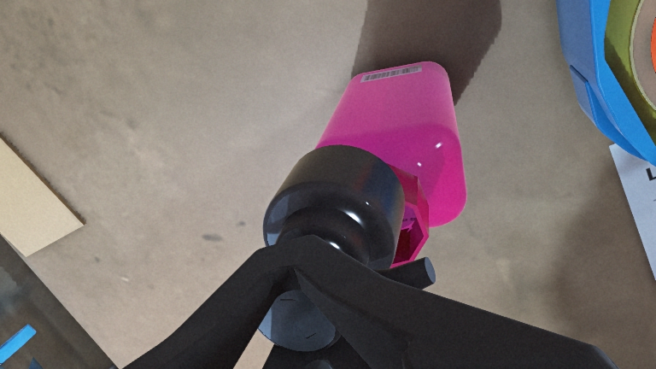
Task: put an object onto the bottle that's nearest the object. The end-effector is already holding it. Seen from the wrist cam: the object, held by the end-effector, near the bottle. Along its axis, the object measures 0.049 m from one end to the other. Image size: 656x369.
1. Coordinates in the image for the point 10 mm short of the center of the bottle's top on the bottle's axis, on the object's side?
[377, 251]
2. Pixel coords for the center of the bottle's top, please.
[380, 233]
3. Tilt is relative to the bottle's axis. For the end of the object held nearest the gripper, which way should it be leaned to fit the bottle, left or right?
right
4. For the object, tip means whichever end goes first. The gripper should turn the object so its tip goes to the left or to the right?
So the tip goes to the left.
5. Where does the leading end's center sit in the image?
[344, 199]
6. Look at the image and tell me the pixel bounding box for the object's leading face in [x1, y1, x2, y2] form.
[287, 144, 405, 248]
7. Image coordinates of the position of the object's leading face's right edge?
[403, 214]
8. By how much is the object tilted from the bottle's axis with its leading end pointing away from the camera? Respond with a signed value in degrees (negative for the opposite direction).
-3
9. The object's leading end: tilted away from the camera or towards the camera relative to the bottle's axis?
towards
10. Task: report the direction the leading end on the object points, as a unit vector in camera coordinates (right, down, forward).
[0.25, -0.49, 0.84]
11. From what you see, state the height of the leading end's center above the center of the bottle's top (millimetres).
5.6 mm
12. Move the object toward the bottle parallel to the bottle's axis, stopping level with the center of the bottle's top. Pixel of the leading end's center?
[347, 190]
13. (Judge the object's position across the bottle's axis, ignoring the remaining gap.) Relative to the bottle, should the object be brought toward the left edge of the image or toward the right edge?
It should be brought toward the right edge.
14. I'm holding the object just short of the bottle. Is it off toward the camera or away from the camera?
It's off toward the camera.
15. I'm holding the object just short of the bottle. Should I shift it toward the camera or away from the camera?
I should shift it away from the camera.
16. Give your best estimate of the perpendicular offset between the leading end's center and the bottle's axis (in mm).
17.7 mm
